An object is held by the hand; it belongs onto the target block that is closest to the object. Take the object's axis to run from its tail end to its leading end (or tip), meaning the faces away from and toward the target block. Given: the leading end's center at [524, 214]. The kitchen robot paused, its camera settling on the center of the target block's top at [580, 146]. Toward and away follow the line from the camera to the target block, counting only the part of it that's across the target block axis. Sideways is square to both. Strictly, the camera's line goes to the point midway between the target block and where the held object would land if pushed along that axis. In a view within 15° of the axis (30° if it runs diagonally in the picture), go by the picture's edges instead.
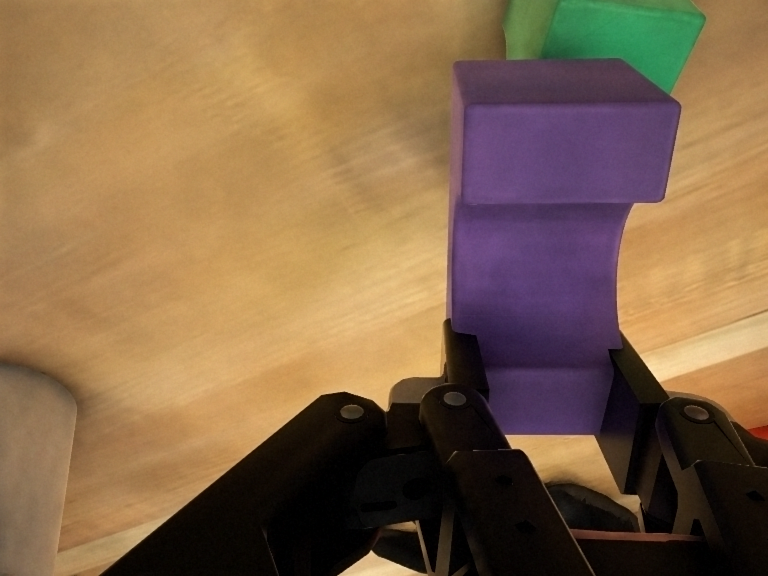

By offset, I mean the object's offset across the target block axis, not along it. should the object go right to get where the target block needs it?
yes
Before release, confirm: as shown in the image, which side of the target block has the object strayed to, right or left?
Left
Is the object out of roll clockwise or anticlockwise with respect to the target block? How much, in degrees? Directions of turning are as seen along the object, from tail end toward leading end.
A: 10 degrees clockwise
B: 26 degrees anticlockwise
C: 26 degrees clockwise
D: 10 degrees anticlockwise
D
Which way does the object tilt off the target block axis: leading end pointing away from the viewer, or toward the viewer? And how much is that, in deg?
away, 17 degrees
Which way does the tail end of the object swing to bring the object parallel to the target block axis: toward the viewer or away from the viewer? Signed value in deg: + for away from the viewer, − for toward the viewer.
17
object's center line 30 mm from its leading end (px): [545, 272]
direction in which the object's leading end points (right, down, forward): [0.03, -0.49, 0.87]
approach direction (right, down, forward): [-0.08, -0.71, 0.70]
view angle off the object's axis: 25 degrees
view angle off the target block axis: 39 degrees
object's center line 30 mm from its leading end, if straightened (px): [554, 303]
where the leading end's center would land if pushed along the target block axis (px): [507, 166]
